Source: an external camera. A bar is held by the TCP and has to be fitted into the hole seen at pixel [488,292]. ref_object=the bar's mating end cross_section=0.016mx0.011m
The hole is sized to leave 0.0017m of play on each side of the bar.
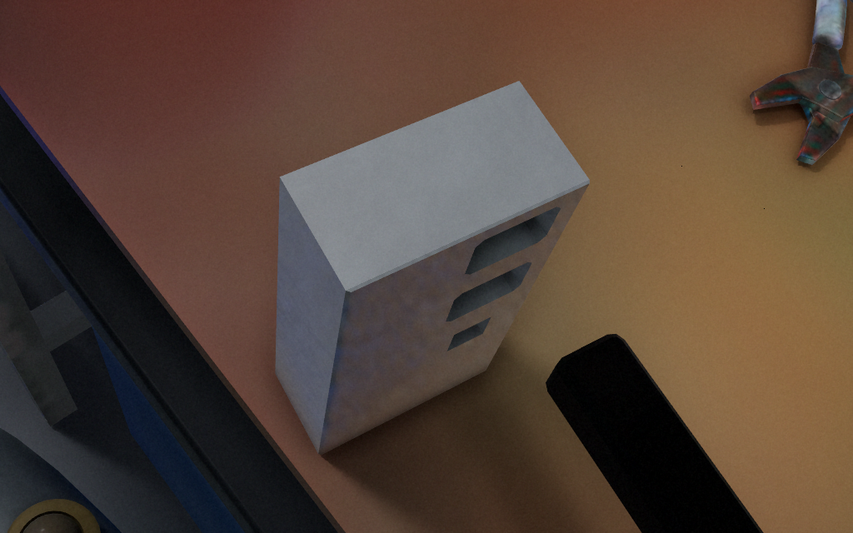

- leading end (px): (578, 355)
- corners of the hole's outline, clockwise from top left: (455, 296), (534, 259), (518, 288), (444, 324)
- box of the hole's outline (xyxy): [444, 259, 534, 324]
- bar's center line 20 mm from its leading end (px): (638, 441)
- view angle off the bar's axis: 77 degrees
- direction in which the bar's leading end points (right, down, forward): [-0.50, -0.78, 0.37]
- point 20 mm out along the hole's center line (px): (539, 371)
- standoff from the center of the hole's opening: 23 mm
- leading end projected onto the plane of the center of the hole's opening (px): (516, 260)
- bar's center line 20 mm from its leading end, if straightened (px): (636, 443)

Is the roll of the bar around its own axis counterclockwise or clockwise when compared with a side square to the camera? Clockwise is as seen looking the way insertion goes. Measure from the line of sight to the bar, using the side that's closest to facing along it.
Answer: clockwise

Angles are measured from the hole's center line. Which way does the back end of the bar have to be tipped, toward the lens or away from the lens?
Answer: Away from the lens

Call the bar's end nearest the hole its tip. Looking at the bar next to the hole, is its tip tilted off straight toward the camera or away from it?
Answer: Its tip is tilted off away from the camera.

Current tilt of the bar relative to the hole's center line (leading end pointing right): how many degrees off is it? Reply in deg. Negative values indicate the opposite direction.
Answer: -1

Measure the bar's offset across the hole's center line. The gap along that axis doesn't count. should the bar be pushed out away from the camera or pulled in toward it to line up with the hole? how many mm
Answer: pushed out away from the camera, 8 mm

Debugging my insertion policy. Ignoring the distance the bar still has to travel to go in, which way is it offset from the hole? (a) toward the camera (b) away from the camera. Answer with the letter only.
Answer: a

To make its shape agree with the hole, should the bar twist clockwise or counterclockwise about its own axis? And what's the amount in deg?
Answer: 2 degrees counterclockwise
